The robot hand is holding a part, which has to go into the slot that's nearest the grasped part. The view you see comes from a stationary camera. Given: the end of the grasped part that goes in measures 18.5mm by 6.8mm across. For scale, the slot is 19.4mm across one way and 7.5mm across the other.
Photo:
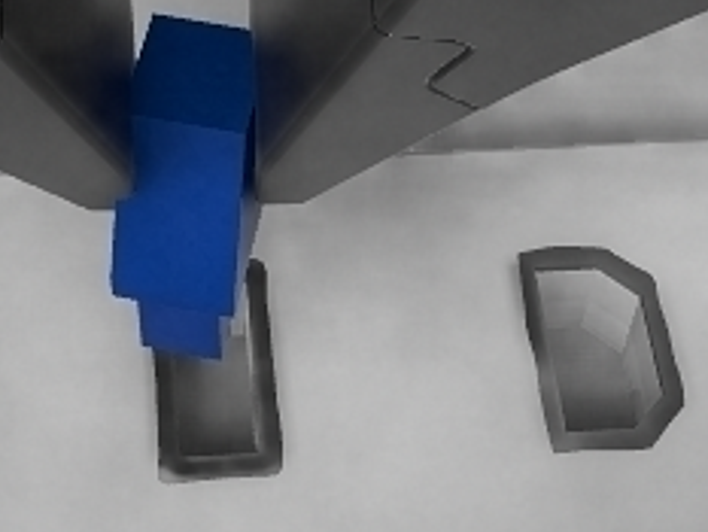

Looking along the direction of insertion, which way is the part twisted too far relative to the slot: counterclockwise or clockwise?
clockwise
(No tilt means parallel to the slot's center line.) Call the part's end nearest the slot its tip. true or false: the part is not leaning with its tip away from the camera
false
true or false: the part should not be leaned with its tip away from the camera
true
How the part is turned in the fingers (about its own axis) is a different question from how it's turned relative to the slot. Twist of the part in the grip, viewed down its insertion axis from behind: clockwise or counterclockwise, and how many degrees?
Clockwise 14°
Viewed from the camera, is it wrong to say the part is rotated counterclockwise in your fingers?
Yes
